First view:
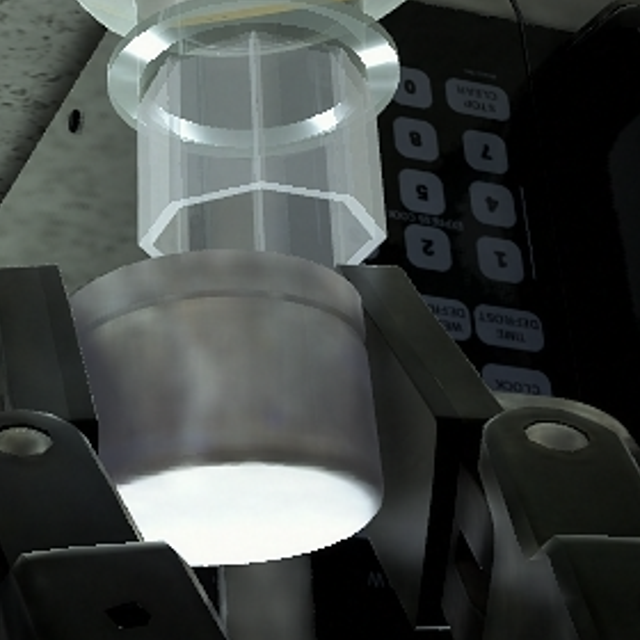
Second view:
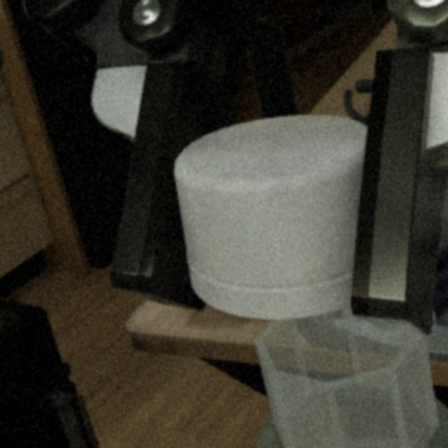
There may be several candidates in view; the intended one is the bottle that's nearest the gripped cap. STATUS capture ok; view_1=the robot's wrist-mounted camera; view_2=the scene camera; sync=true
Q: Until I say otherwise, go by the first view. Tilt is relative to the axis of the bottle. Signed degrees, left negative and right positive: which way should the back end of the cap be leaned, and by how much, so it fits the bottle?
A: -3°
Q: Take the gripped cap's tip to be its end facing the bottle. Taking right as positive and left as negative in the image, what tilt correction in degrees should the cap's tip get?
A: 3°
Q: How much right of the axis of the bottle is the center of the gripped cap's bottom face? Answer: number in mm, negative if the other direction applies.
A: -6
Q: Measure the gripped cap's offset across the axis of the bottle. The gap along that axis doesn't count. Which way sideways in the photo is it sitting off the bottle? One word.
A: left
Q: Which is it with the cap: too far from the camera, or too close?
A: Too close to the camera, 4 mm.
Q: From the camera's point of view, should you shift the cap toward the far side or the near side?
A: The far side
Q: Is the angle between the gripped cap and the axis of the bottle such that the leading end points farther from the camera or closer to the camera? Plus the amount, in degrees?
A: 0°
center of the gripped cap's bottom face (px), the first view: [207, 316]
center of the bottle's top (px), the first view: [261, 241]
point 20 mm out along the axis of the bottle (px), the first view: [269, 414]
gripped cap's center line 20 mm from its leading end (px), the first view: [224, 502]
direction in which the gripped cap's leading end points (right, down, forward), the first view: [-0.02, -0.87, 0.50]
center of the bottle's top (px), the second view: [336, 336]
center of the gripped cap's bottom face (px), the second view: [290, 271]
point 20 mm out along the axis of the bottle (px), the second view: [314, 225]
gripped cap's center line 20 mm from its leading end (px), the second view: [273, 156]
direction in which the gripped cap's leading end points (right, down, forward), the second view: [0.20, 0.89, 0.41]
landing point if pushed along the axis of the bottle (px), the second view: [301, 325]
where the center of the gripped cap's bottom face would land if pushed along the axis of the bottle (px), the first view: [204, 228]
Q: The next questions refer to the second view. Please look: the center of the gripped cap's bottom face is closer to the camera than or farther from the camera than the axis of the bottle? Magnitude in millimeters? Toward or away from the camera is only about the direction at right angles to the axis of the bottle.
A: farther, 5 mm
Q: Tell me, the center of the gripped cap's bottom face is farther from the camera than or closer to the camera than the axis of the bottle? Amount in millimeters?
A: farther, 5 mm
